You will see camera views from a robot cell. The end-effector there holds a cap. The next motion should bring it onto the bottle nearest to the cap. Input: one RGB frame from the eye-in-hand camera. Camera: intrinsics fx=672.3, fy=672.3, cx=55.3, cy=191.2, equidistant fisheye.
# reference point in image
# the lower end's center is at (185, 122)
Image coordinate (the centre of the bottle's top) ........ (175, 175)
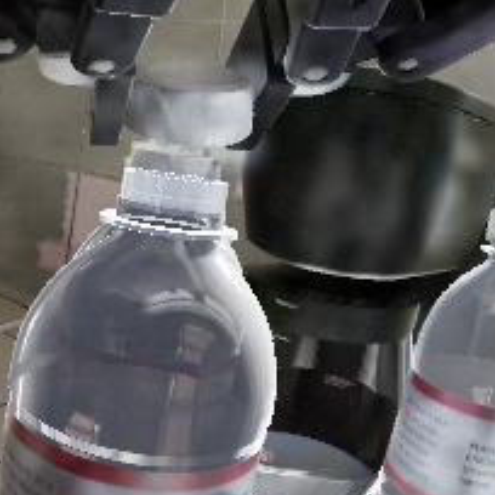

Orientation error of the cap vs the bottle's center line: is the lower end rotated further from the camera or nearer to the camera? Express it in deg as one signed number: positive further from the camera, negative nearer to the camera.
+21
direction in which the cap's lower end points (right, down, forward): [-0.02, 0.90, 0.43]
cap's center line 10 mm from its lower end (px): (189, 80)
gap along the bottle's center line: 12.1 mm
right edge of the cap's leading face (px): (250, 130)
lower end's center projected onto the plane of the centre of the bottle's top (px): (177, 175)

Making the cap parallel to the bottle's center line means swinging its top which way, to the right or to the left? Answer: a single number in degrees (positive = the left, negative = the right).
-2

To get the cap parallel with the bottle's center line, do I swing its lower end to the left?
yes
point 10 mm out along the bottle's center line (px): (181, 131)
